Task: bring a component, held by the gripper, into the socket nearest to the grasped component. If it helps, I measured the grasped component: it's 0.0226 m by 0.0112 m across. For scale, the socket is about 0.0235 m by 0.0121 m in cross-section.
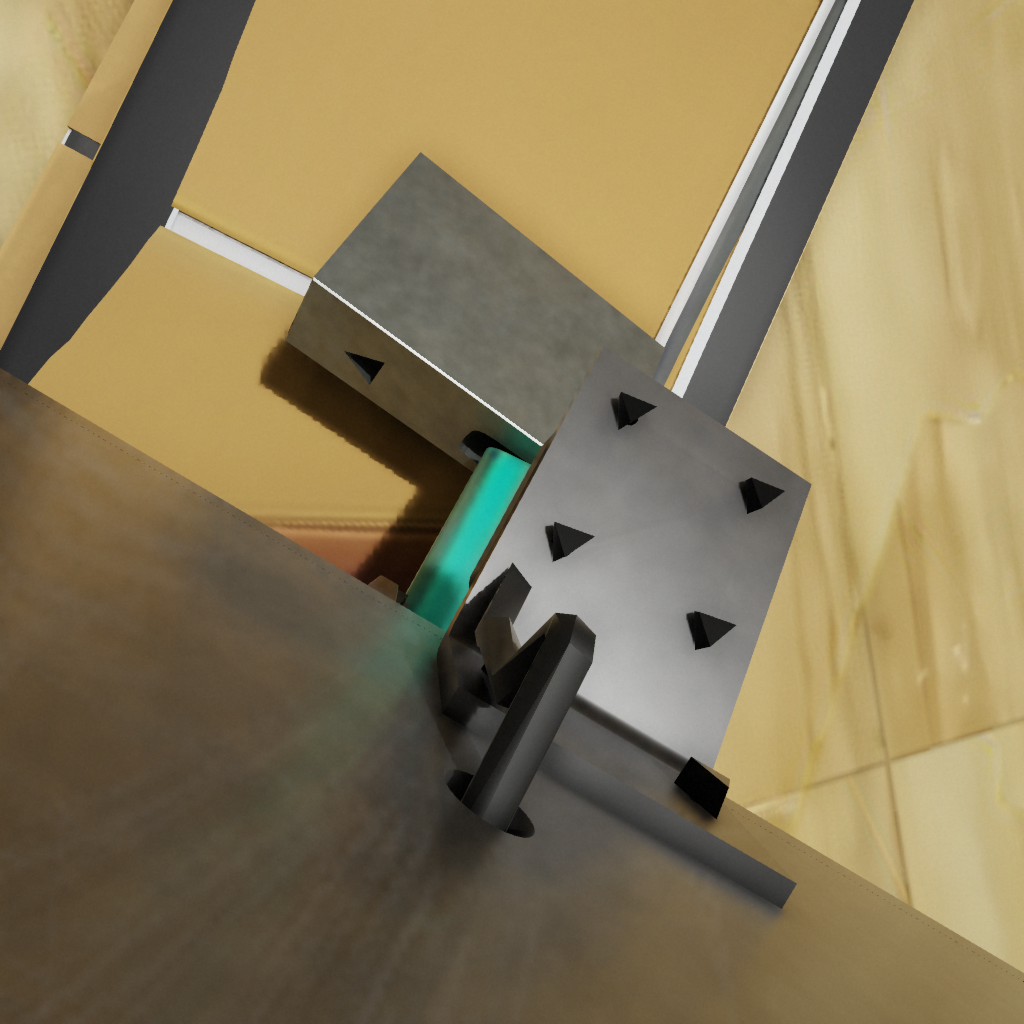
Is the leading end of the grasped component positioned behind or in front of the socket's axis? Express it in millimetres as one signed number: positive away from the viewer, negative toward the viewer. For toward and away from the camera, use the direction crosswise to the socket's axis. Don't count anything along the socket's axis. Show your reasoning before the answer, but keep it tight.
Leading end at [526, 472], socket at [504, 464]
Gap along the axis ≈ 0.2 mm
Pushed straight in, it lands at [526, 471]
Its miss has a component of 4.1 px toward the viewer
Scale that way ≈ 2.43 px/mm
Offset = 4.1 / 2.43 = 1.7 mm
So: -1.7
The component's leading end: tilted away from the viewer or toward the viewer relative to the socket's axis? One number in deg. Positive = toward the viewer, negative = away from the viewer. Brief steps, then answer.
Leading end at [526, 472]
30 mm back along its center line: [478, 568]
If it were straight, that would be at [478, 569]
The difference has a component of 0.7 px toward the viewer
At about 2.16 px/mm, that's 0.7 / 2.16 = 0.3 mm
Its tail end leans asin(0.3 / 30) = 1° that way, so its leading end points away from the viewer
So: -1
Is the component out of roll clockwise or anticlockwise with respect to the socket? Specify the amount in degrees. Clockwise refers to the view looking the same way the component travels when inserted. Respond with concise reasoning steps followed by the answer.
Across its leading end, its midline runs from [487, 451] to [565, 492]
Matched to the socket, that would run from [491, 446] to [561, 497]
So it's rolled about 14° anticlockwise
So: Anticlockwise, 14 degrees
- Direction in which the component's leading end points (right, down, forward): [0.37, -0.74, 0.56]
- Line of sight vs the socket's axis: 54 degrees
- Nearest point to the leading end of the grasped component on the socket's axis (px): [503, 465]
